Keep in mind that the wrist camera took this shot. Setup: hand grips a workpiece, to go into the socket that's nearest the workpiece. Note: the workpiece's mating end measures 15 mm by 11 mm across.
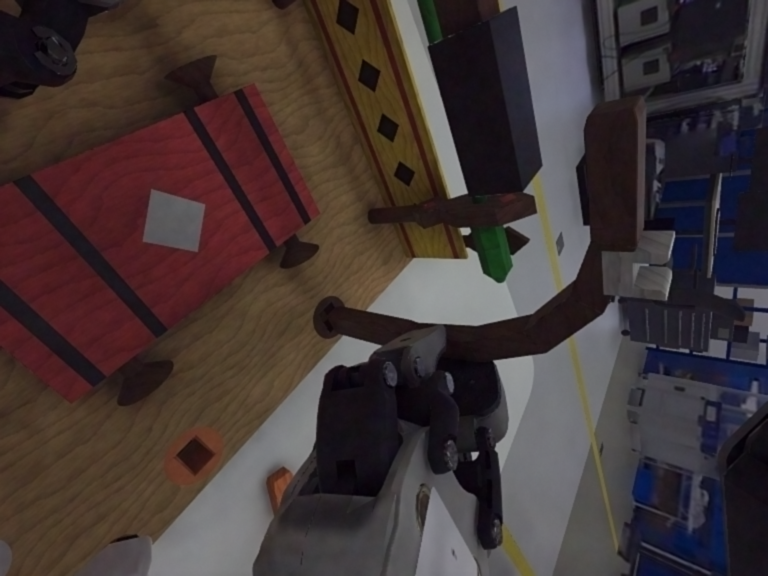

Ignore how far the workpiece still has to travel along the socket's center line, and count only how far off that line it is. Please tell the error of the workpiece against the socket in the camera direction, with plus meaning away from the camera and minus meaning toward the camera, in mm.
+2 mm
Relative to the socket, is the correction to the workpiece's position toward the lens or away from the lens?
Toward the lens
